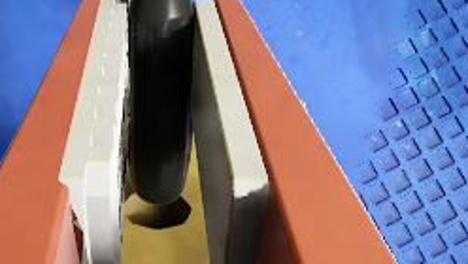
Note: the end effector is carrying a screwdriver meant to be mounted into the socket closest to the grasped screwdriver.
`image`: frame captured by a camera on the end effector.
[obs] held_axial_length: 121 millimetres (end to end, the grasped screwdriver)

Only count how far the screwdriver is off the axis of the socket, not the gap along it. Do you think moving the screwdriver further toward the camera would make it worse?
No
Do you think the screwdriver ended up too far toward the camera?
No
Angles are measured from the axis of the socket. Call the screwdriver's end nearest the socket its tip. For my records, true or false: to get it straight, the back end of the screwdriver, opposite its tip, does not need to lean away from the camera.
False
